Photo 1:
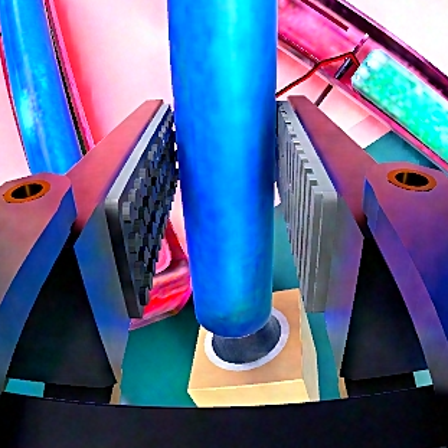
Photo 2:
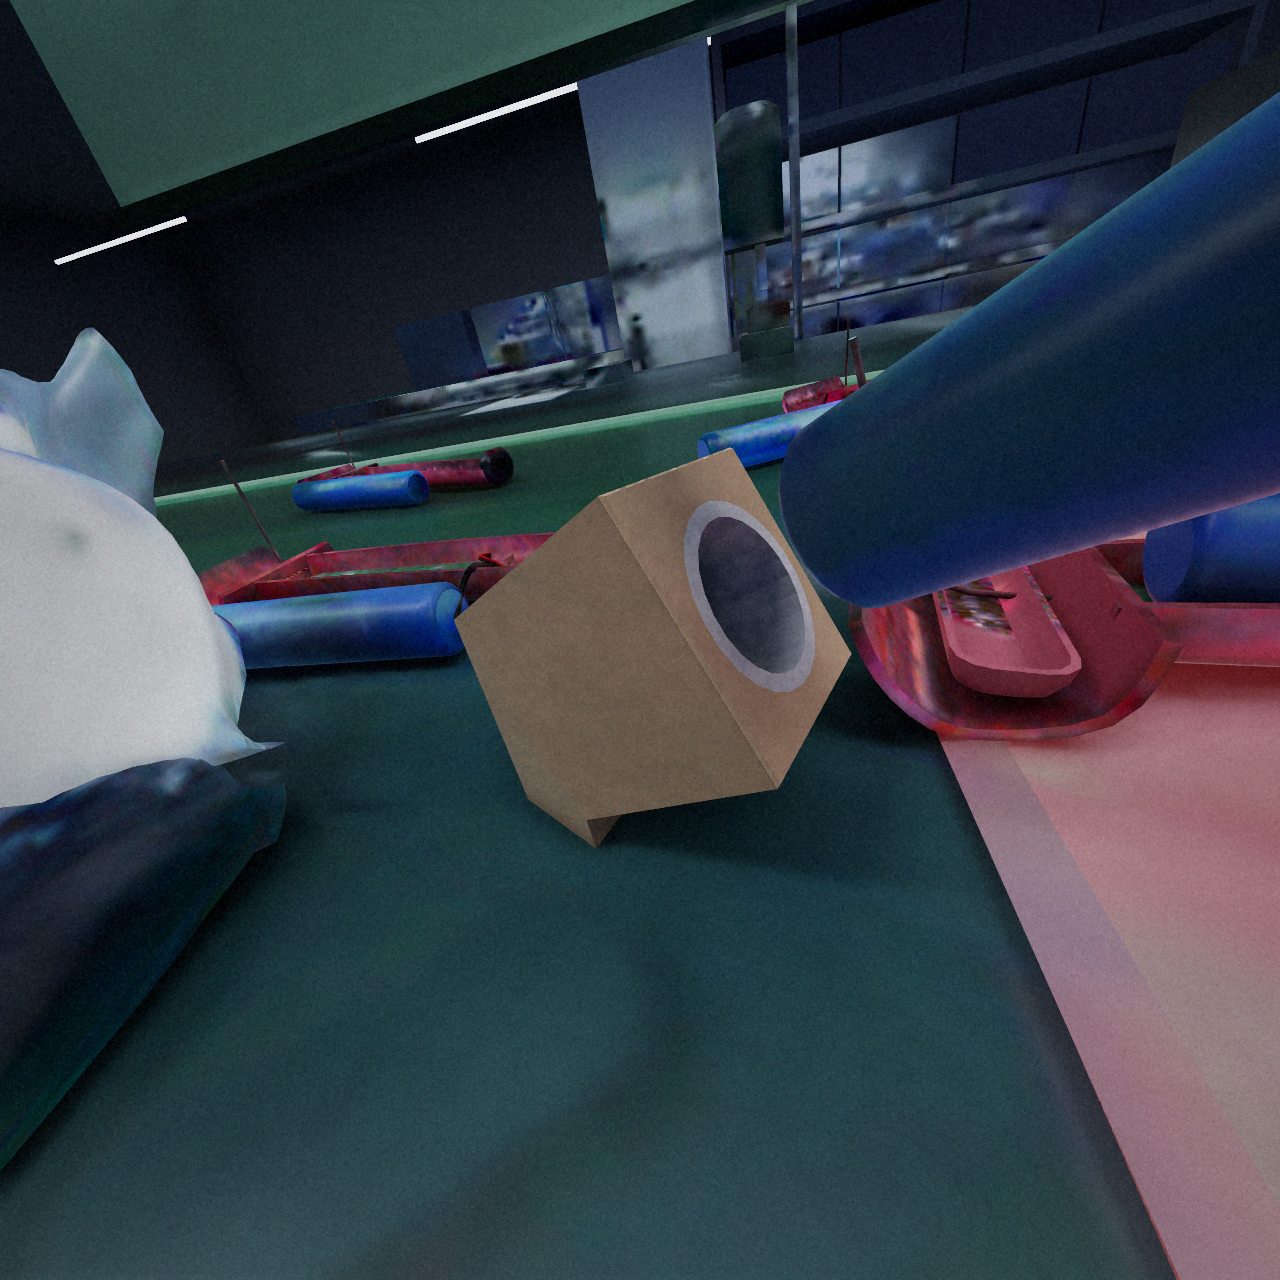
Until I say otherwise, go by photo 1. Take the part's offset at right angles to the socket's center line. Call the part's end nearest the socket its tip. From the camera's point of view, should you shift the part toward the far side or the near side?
The far side

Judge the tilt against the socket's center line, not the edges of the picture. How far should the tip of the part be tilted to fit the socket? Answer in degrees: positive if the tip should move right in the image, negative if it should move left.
+13°

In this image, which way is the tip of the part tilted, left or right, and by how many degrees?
Left, 13 degrees

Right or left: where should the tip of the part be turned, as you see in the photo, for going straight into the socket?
right
